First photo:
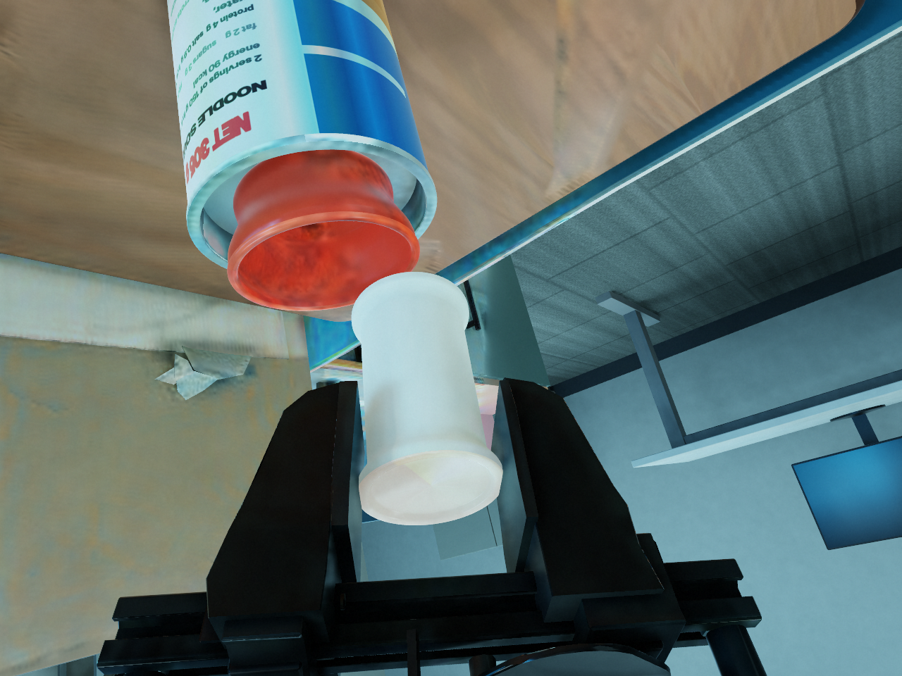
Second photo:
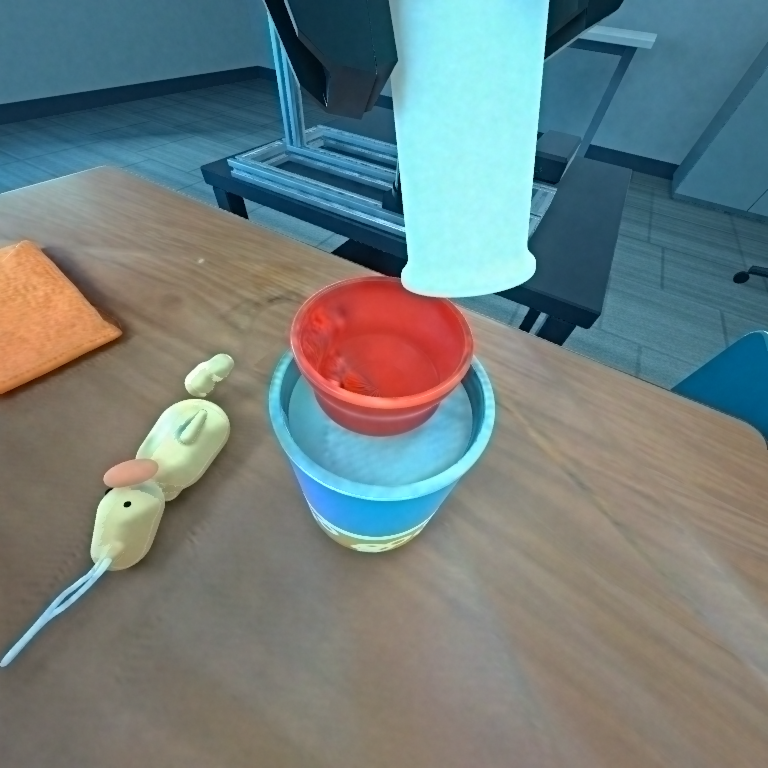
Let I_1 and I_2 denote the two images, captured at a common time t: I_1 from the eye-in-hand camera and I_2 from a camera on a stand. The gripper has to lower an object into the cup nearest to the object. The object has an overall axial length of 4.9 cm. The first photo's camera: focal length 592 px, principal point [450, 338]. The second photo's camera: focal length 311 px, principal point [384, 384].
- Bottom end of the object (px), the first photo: [410, 314]
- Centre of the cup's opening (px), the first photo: [328, 270]
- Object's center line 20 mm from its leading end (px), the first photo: [417, 376]
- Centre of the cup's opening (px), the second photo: [383, 328]
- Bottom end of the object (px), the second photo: [465, 275]
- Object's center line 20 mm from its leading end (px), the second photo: [464, 171]
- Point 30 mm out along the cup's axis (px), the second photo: [395, 206]
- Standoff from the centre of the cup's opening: 15 mm
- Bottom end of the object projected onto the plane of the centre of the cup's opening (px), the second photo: [449, 324]
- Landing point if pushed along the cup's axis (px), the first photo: [398, 262]
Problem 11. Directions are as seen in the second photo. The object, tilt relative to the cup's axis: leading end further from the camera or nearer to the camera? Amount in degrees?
16 degrees nearer
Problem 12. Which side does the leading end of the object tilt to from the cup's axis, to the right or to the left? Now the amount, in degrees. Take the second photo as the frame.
16 degrees right
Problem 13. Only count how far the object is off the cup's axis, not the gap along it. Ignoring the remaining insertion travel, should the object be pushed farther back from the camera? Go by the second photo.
No.
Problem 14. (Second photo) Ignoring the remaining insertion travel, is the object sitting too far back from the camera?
Yes.
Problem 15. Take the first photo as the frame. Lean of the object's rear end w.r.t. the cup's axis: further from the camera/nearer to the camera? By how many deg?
22 degrees nearer
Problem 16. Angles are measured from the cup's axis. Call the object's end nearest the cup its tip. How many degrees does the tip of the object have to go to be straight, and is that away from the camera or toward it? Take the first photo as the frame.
22°, toward the camera
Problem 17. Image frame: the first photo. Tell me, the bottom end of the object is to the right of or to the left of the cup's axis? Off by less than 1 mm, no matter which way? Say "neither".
Right
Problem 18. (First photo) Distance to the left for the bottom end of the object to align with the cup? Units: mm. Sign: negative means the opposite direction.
18
